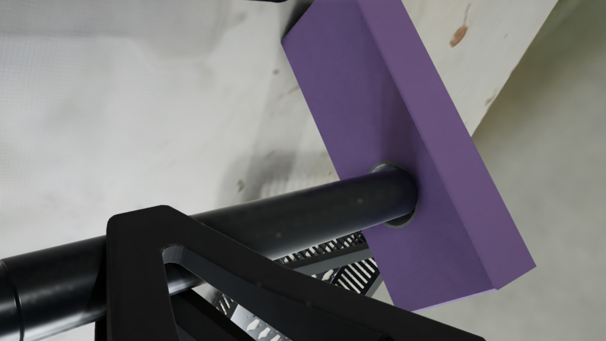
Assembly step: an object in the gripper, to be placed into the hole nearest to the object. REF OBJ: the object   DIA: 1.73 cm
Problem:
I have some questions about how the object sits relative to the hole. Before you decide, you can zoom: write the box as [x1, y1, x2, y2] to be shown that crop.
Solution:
[230, 100, 460, 330]
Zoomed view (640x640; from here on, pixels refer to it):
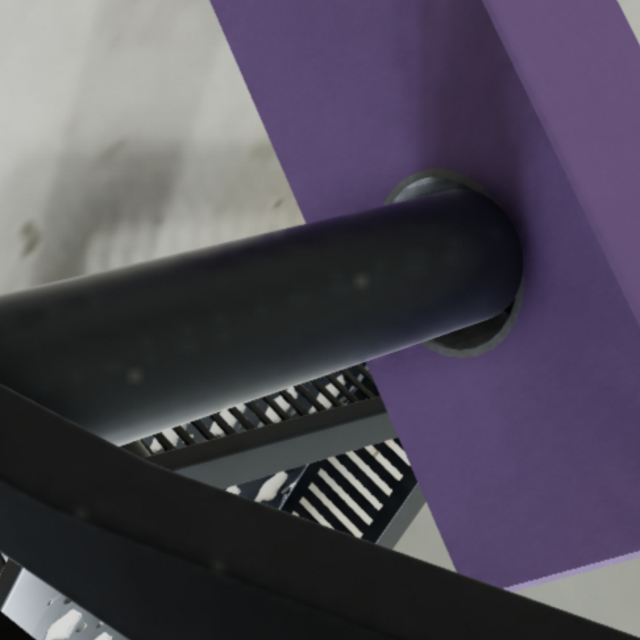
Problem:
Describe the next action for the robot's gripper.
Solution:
Tilt the object's back end 3° away from the camera, pivoting on its leading end. Shift the object 5 mm away from the camera. Then guide it straight in.
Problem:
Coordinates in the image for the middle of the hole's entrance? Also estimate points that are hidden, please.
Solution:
(445, 263)
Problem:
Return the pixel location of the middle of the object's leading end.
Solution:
(467, 254)
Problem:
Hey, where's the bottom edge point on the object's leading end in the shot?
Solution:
(487, 319)
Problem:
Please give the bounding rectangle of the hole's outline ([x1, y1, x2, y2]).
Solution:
[380, 177, 516, 349]
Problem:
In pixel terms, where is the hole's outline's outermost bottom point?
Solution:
(471, 348)
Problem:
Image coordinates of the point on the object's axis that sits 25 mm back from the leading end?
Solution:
(339, 291)
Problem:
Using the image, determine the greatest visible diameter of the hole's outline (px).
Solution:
176
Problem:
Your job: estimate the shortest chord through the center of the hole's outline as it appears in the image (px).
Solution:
131
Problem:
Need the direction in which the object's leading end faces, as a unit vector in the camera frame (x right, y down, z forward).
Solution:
[0.73, -0.14, 0.67]
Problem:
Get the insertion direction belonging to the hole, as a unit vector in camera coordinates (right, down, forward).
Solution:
[0.76, -0.16, 0.63]
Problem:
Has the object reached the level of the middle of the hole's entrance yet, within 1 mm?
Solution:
Yes
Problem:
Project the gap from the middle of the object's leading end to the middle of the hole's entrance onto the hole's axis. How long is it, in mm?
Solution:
1 mm
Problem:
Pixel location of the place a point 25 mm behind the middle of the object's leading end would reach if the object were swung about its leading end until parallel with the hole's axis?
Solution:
(332, 294)
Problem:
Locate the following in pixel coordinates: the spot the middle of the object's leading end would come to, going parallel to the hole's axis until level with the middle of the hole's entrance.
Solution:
(471, 253)
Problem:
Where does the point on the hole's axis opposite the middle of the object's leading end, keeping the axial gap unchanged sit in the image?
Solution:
(441, 265)
